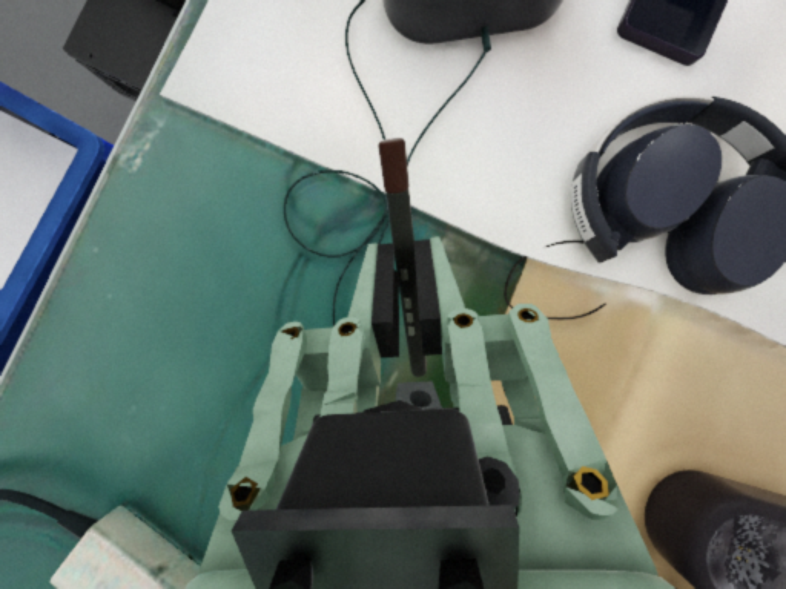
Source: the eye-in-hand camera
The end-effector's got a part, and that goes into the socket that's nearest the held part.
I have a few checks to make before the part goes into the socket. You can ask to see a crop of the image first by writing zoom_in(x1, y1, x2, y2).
zoom_in(360, 280, 520, 440)
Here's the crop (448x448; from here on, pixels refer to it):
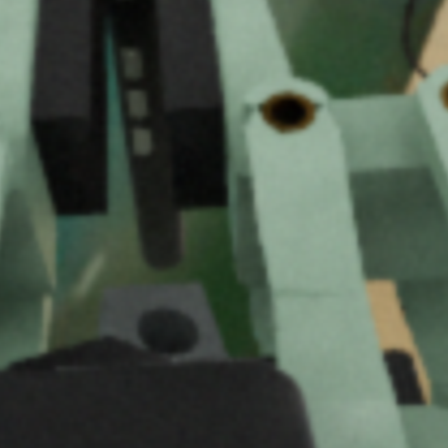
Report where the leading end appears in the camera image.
(163, 255)
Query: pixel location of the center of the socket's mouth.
(167, 331)
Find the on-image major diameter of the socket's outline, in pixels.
64 px
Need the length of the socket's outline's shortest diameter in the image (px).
46 px
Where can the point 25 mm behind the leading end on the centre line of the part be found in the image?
(154, 175)
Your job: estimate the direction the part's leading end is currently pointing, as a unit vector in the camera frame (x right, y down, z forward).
[0.13, 0.83, 0.55]
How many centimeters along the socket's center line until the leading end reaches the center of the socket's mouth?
2.3 cm
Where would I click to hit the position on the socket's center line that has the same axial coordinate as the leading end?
(178, 256)
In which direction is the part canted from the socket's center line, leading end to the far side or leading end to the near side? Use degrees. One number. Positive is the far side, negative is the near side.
9
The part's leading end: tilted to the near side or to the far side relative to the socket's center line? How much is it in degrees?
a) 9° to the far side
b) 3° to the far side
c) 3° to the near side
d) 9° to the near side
a
